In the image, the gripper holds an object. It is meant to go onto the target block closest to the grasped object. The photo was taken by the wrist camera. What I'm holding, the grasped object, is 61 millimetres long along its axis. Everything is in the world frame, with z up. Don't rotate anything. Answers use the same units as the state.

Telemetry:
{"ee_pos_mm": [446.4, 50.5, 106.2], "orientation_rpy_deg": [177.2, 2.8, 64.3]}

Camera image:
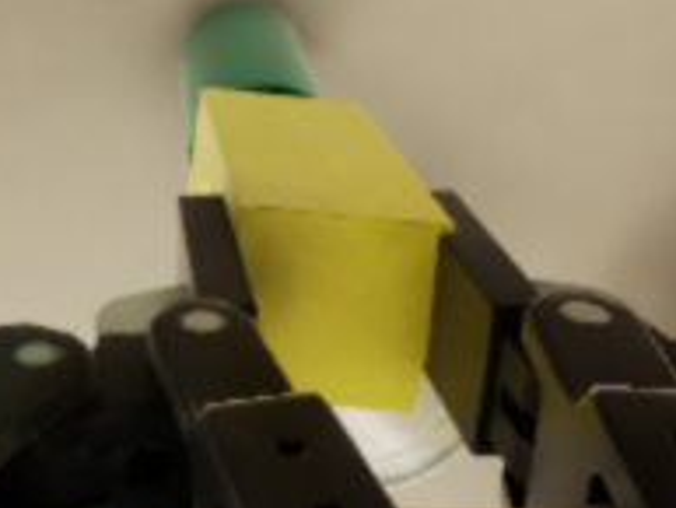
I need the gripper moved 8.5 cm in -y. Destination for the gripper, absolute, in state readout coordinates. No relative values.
[446.4, -34.5, 106.2]

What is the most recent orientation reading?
[177.2, 2.8, 64.3]
